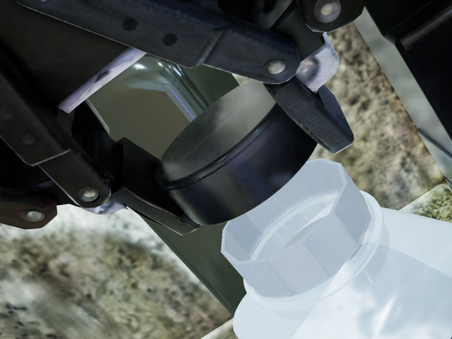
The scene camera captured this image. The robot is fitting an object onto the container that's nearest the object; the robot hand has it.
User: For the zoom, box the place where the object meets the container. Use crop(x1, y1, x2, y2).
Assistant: crop(130, 70, 390, 330)
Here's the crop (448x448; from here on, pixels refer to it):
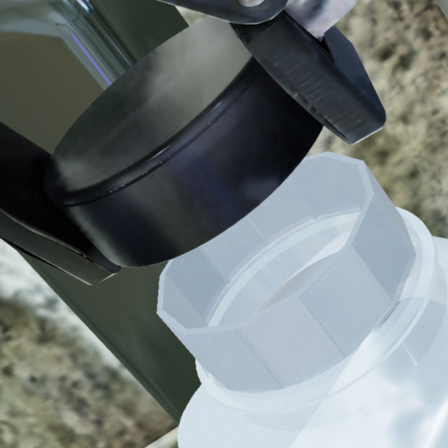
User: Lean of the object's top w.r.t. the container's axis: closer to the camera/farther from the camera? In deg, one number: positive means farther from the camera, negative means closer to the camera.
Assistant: +1
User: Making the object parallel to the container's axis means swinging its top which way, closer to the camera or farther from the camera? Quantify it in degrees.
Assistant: 1° closer
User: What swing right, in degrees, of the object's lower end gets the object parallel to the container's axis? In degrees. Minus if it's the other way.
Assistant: -1
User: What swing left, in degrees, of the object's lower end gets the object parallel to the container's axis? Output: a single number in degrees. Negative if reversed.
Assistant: +1
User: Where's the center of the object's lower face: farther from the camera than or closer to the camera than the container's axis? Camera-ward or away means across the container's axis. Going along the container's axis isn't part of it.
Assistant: farther
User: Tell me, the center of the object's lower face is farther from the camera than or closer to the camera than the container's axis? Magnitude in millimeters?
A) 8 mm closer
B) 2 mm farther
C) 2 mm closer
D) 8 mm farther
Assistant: D
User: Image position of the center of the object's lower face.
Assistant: (211, 166)
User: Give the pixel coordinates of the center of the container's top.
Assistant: (258, 237)
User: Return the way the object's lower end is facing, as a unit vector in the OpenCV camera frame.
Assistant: [0.60, 0.72, 0.35]
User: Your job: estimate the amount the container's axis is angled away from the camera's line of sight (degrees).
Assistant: 62
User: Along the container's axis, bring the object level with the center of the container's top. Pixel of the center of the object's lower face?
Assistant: (252, 219)
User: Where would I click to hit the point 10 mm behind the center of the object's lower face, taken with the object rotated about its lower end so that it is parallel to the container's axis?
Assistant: (182, 128)
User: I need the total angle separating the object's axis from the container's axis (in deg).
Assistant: 2
